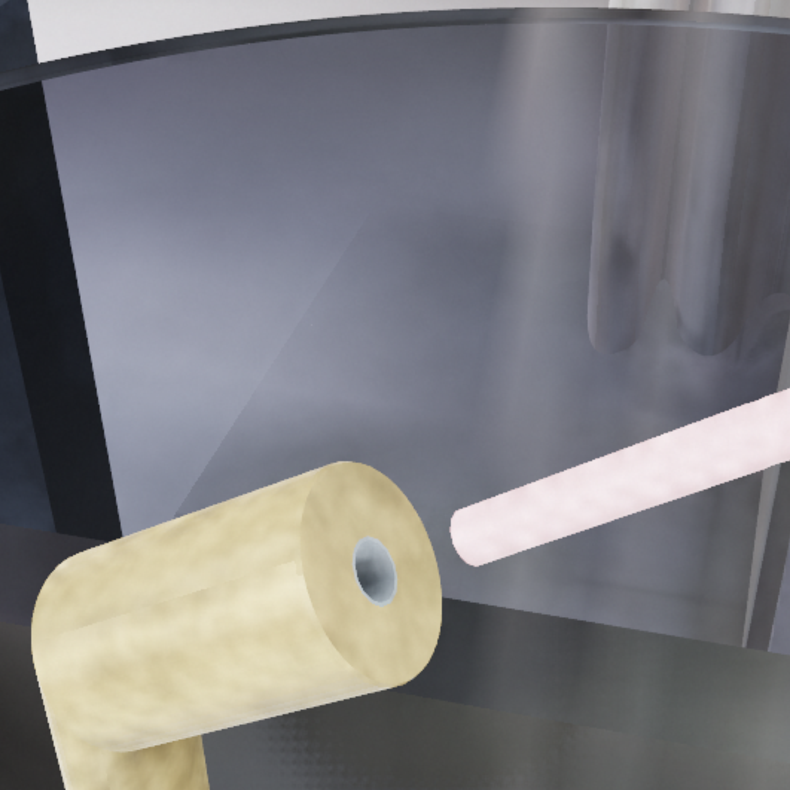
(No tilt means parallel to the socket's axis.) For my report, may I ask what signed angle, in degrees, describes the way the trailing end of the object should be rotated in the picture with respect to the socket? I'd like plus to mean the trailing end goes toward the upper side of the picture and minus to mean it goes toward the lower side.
-2°
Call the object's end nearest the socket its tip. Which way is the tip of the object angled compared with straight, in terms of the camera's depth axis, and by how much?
Away from the camera, 3°
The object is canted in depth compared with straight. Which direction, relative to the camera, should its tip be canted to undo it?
Toward the camera
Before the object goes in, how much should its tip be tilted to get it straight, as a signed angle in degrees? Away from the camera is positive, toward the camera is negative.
-3°
